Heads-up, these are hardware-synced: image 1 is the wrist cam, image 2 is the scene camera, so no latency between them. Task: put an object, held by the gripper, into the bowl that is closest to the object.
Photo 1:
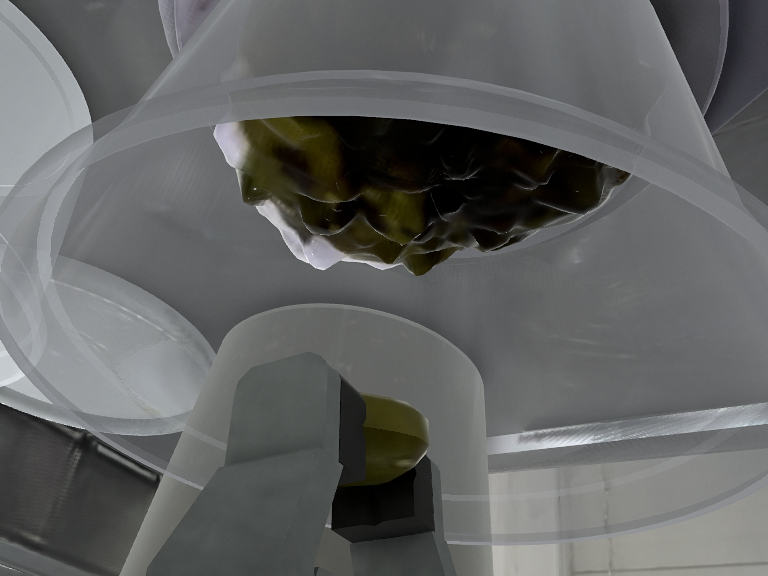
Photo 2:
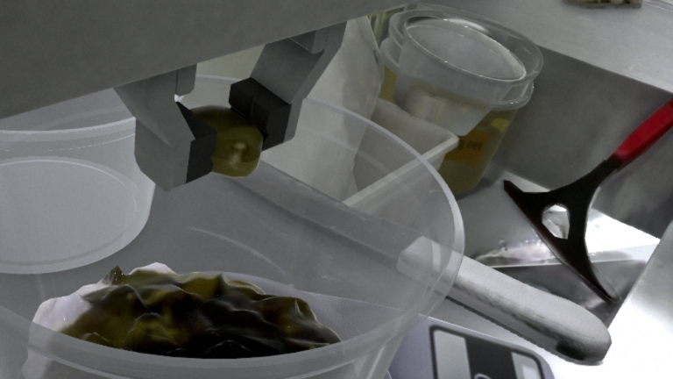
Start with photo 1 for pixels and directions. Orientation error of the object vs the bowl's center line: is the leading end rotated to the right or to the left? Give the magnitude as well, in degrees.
Left, 8°

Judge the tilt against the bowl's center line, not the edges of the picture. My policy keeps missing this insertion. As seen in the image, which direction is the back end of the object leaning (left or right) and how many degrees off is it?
Right, 8 degrees

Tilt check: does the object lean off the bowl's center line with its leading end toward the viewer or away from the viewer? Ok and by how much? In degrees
0°

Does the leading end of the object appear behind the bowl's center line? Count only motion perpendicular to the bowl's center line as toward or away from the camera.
No

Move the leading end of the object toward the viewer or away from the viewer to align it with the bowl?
Away

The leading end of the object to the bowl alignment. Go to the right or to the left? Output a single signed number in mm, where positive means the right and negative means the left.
7.7

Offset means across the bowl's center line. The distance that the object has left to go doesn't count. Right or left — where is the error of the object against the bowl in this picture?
Left
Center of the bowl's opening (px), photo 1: [392, 417]
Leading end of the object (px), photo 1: [351, 418]
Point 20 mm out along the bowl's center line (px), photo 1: [378, 516]
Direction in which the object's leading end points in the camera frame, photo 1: [0.00, -0.81, 0.59]
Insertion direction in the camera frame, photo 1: [0.13, -0.79, 0.59]
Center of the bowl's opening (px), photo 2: [211, 176]
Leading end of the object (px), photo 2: [218, 154]
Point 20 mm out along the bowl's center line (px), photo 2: [217, 116]
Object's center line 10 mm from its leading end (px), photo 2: [221, 127]
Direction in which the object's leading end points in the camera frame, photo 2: [-0.21, 0.77, 0.61]
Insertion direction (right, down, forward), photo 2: [-0.17, 0.85, 0.51]
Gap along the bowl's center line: 3.2 mm
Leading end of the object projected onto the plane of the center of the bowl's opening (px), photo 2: [217, 163]
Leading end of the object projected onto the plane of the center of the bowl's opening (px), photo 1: [354, 403]
